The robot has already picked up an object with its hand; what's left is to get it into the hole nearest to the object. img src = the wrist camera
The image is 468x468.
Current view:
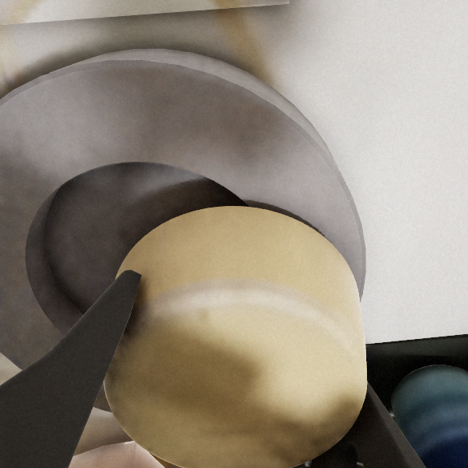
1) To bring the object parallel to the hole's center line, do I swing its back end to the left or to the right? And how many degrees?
1° left
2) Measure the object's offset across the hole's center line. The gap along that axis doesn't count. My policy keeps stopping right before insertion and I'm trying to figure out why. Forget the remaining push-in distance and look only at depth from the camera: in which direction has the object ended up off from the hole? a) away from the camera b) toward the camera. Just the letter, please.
a
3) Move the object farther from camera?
No
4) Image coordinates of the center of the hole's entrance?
(157, 285)
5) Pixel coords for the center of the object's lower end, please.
(237, 316)
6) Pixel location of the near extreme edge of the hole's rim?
(173, 164)
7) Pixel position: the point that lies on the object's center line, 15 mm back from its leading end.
(236, 356)
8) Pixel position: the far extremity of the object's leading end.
(216, 399)
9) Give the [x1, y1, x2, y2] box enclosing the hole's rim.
[25, 162, 284, 376]
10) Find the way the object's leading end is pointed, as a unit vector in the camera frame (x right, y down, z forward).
[-0.02, -0.51, 0.86]
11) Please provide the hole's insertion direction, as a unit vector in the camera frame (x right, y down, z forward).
[0.00, -0.51, 0.86]
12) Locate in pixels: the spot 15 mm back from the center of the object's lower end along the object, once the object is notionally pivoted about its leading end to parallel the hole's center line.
(234, 356)
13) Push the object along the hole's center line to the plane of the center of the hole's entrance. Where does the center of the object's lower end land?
(237, 309)
